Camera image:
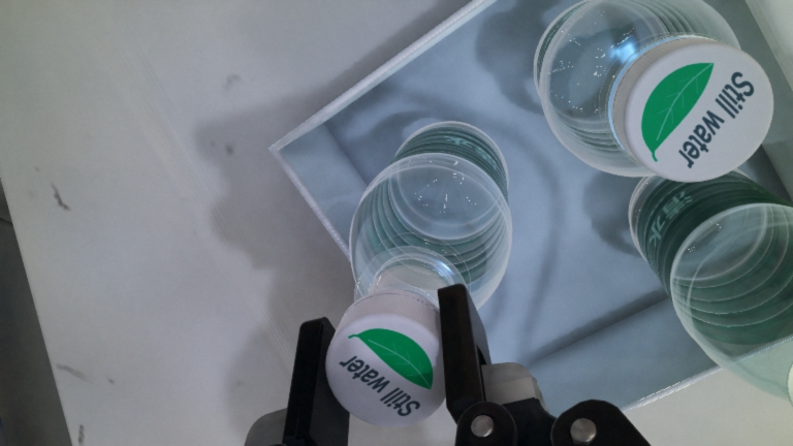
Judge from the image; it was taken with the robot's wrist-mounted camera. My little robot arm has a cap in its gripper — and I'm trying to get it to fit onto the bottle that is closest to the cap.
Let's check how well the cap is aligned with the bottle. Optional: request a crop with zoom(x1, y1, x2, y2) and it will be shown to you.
zoom(320, 250, 500, 430)
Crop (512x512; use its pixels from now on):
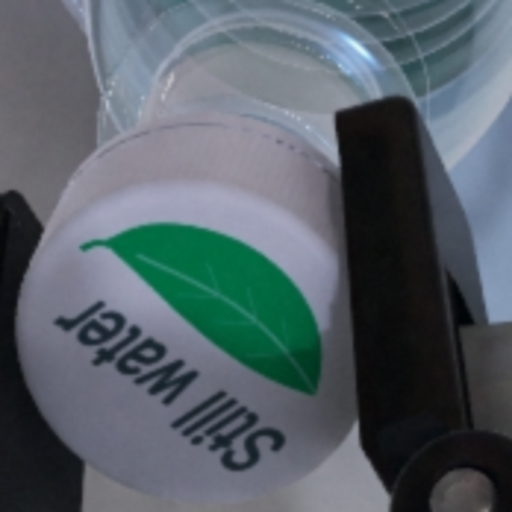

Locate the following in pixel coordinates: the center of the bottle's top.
(236, 216)

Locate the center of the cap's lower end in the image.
(215, 271)

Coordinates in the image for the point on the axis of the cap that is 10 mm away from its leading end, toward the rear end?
(199, 321)

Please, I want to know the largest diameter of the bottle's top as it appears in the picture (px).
263

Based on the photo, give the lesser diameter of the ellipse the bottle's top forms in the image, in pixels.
230

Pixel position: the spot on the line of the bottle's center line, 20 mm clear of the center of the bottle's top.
(201, 325)

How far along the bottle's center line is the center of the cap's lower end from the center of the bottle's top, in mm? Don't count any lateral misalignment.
4.4 mm

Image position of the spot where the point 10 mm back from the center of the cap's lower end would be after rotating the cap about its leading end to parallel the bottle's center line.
(197, 326)

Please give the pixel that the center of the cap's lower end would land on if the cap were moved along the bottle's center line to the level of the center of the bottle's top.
(222, 249)

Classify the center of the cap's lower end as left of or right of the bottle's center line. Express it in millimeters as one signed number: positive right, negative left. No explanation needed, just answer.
-0.3

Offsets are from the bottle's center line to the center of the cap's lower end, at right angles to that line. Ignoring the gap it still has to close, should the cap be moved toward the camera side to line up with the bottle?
Yes

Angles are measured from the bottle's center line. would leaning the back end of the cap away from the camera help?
yes

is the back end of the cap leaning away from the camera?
no
